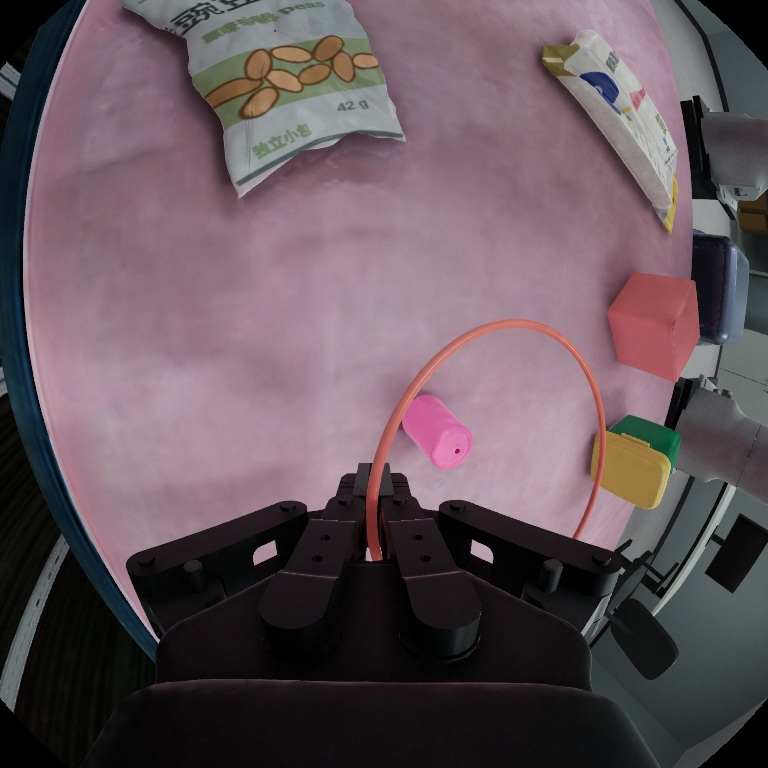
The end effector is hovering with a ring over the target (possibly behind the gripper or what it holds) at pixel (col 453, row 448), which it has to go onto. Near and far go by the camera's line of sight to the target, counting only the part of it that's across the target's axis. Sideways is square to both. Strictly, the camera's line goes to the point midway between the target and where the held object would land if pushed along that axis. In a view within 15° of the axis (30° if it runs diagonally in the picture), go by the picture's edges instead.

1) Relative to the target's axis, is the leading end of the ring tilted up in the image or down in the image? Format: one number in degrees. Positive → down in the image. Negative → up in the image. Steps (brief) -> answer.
Leading end at (517, 483)
10 mm back along its center line: (533, 489)
If it were straight, that would be at (531, 495)
The difference has a component of 5.4 px up in the image
At about 2.34 px/mm, that's 5.4 / 2.34 = 2.3 mm
Its back end leans asin(2.3 / 10) = 13° that way, so its leading end points down in the image
Answer: +13
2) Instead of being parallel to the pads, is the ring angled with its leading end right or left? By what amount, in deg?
Can't tell exactly from this view: probably between 36 deg left and 5 deg left. A closer look or another angle would help.
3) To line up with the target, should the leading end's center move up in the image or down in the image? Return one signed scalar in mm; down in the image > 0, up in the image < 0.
+7.4
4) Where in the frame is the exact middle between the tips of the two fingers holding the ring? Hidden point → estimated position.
(374, 488)
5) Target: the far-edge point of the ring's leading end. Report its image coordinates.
(577, 531)
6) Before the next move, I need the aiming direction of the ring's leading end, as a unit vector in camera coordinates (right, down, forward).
[-0.39, -0.04, 0.92]
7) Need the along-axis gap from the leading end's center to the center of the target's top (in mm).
49.0 mm
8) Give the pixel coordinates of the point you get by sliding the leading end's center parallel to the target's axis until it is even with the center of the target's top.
(461, 438)
